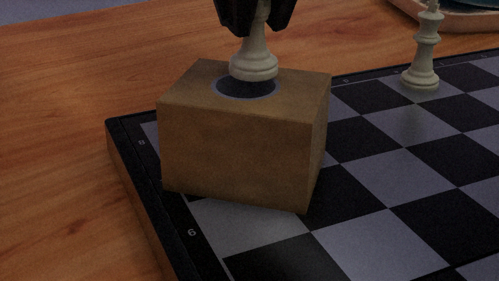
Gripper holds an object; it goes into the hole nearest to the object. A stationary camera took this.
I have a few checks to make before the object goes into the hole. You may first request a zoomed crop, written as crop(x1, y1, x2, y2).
crop(200, 0, 340, 140)
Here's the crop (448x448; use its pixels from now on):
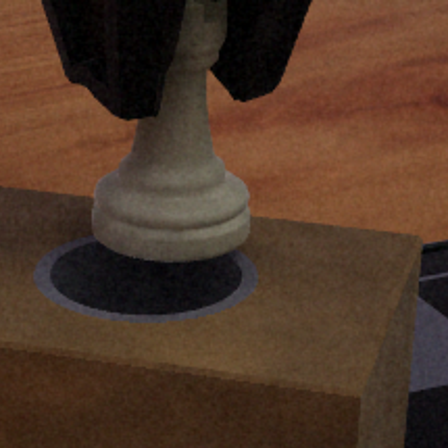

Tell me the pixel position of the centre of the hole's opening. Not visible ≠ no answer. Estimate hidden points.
(145, 273)

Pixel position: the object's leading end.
(170, 231)

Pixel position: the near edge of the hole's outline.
(144, 315)

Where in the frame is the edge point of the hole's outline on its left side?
(49, 272)

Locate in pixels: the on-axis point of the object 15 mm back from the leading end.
(173, 104)

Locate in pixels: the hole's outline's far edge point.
(146, 235)

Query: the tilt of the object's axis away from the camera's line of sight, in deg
68 deg

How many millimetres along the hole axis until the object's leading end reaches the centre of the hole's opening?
2.5 mm

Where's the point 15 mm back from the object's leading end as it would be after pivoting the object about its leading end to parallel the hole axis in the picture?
(172, 104)

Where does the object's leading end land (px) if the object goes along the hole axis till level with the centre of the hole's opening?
(170, 252)

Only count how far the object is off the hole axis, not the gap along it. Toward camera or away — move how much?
6.1 mm toward the camera.

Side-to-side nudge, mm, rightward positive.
-2.7 mm

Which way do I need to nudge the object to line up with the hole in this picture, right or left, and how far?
Left, 2.7 mm

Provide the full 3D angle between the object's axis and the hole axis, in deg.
0 deg
